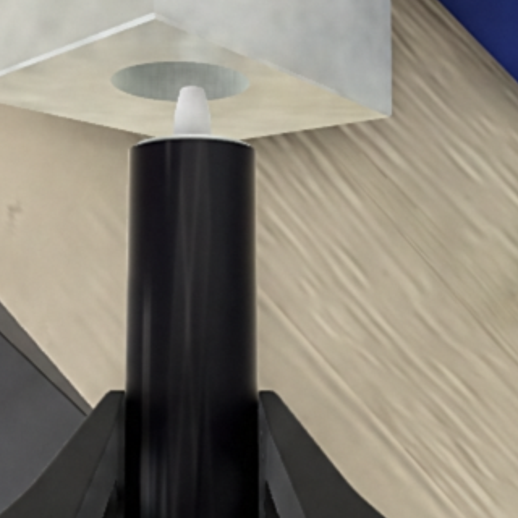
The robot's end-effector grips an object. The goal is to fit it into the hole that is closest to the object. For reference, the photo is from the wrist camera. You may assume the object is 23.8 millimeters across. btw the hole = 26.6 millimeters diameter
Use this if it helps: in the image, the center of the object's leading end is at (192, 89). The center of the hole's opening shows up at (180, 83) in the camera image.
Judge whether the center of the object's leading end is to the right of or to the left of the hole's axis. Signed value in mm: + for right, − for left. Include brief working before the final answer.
Leading end at (192, 89), hole at (180, 83)
Gap along the axis ≈ 1.7 mm
Pushed straight in, it lands at (192, 81)
Its miss has a component of 12.0 px right
Scale that way ≈ 5.24 px/mm
Offset = 12.0 / 5.24 = 2.3 mm
So: +2.3
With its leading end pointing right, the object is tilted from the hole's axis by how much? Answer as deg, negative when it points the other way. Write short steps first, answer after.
Leading end at (192, 89)
50 mm back along its center line: (191, 359)
If it were straight, that would be at (188, 358)
The difference has a component of 3.7 px right
At about 5.5 px/mm, that's 3.7 / 5.5 = 0.7 mm
Its back end leans asin(0.7 / 50) = 1° that way, so its leading end points left
So: -1
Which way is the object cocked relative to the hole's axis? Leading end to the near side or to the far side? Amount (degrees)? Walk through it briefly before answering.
Leading end at (192, 89)
50 mm back along its center line: (191, 359)
If it were straight, that would be at (188, 358)
The difference has a component of 1.3 px to the near side
At about 0.97 px/mm, that's 1.3 / 0.97 = 1.3 mm
Its back end leans asin(1.3 / 50) = 1° that way, so its leading end points to the far side
So: 1° to the far side
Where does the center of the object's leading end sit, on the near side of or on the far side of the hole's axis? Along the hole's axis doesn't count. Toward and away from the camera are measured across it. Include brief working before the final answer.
Leading end at (192, 89), hole at (180, 83)
Gap along the axis ≈ 1.7 mm
Pushed straight in, it lands at (192, 81)
Its miss has a component of 2.9 px to the near side
Scale that way ≈ 1.52 px/mm
Offset = 2.9 / 1.52 = 1.9 mm
So: Near side
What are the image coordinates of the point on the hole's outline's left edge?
(111, 82)
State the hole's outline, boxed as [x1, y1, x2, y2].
[110, 61, 249, 101]
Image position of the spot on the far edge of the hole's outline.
(180, 101)
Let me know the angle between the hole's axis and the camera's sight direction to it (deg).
74
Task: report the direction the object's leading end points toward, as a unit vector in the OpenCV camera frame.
[0.00, -1.00, 0.10]
